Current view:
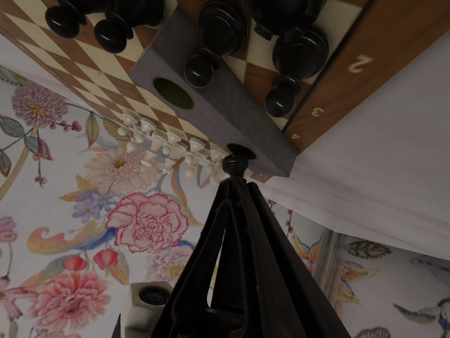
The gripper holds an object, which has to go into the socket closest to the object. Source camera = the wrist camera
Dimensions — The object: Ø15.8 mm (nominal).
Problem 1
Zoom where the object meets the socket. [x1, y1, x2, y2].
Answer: [190, 110, 290, 210]
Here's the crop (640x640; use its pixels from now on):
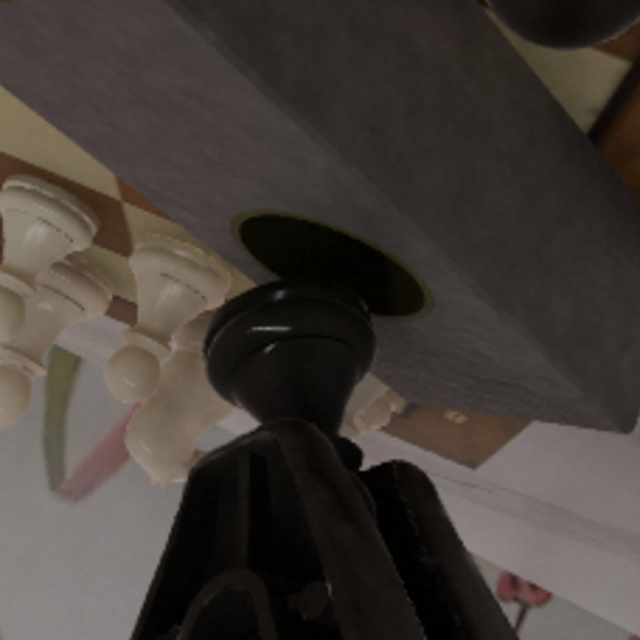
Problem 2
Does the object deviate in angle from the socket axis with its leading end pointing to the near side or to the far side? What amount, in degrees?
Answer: far side, 25 degrees
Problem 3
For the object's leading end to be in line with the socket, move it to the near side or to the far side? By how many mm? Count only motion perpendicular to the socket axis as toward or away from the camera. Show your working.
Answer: Leading end at (284, 329), socket at (330, 268)
Gap along the axis ≈ 4.9 mm
Pushed straight in, it lands at (305, 283)
Its miss has a component of 24.4 px to the far side
Scale that way ≈ 3.64 px/mm
Offset = 24.4 / 3.64 = 6.7 mm
Final answer: near side, 6.7 mm
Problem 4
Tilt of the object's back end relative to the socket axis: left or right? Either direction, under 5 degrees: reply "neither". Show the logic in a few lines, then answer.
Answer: Leading end at (284, 329)
10 mm back along its center line: (304, 420)
If it were straight, that would be at (242, 426)
The difference has a component of 53.4 px right
At about 11.17 px/mm, that's 53.4 / 11.17 = 4.8 mm
Its back end leans asin(4.8 / 10) = 29° that way, so its leading end points left
Final answer: right
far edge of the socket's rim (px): (317, 296)
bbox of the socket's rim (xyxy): [239, 215, 424, 316]
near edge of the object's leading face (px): (289, 275)
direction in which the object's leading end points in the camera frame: [-0.14, -0.82, 0.56]
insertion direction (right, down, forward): [0.40, -0.89, 0.22]
